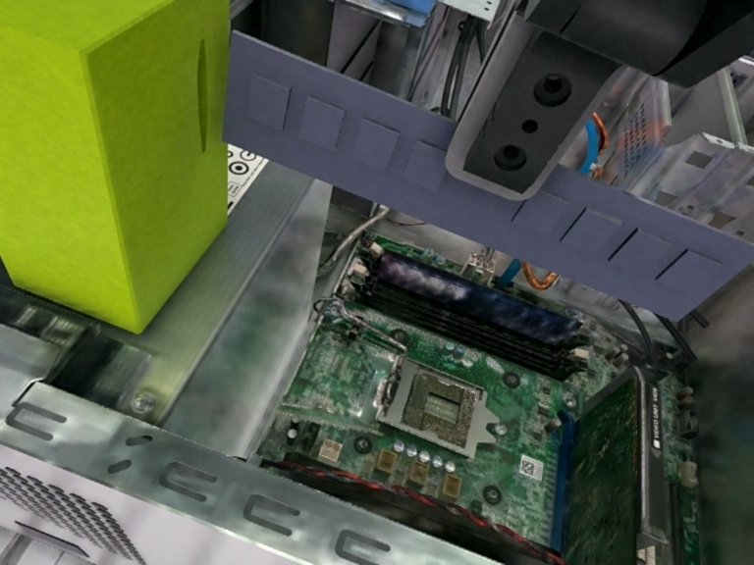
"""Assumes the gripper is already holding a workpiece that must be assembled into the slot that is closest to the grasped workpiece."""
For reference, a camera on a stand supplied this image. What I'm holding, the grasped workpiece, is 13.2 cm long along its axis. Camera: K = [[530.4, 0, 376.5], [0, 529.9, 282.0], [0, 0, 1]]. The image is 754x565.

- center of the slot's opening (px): (202, 100)
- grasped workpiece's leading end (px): (227, 89)
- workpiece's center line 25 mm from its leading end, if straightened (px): (323, 126)
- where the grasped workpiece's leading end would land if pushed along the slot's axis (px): (205, 81)

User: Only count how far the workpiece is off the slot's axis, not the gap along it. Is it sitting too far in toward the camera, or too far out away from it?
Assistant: Too far in toward the camera

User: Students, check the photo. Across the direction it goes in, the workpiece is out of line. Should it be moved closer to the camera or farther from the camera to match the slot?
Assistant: Farther

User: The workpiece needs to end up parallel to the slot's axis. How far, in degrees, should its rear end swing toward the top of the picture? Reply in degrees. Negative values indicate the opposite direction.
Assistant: 2

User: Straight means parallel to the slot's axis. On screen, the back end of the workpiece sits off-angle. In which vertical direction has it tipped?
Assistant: Down
